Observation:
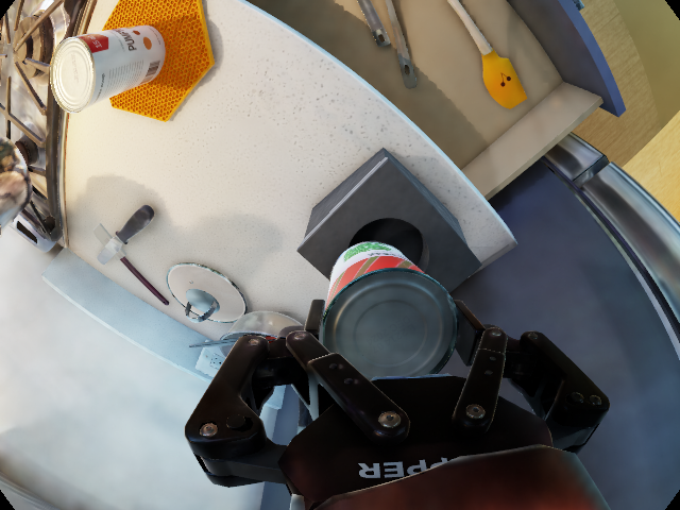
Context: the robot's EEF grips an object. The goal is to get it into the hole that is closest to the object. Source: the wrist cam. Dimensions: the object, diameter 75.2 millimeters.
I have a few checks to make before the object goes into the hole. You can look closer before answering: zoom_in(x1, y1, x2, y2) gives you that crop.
zoom_in(200, 190, 490, 480)
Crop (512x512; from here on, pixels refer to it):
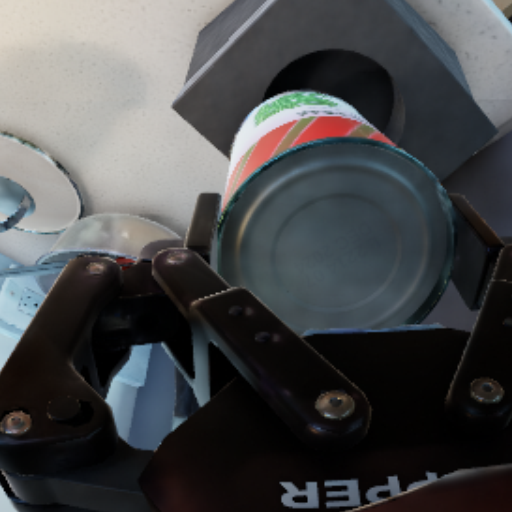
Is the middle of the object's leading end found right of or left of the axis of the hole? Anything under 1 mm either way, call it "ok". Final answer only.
left
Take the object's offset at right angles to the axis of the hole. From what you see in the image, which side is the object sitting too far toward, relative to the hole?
The left
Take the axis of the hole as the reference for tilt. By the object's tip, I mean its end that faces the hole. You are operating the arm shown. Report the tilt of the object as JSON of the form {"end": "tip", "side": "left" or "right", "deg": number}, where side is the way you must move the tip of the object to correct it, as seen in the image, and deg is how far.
{"end": "tip", "side": "right", "deg": 5}
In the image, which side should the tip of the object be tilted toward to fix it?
Right
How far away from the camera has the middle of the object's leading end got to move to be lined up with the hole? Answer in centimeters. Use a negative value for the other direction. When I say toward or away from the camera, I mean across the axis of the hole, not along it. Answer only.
-1.02
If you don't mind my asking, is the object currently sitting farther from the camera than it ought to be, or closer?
farther
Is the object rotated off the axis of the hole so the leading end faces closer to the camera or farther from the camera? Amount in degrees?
farther, 10°
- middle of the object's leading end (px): (303, 163)
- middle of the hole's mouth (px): (332, 120)
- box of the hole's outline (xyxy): [259, 49, 404, 185]
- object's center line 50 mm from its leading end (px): (315, 195)
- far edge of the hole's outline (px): (340, 184)
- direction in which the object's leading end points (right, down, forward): [0.01, -0.17, 0.99]
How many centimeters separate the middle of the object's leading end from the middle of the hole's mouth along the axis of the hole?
Unclear from this far: about 1.50 to 4.30 cm. A closer look would settle it.
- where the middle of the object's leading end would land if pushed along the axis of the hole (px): (302, 142)
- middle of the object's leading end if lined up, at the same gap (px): (337, 140)
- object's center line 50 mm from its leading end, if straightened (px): (306, 216)
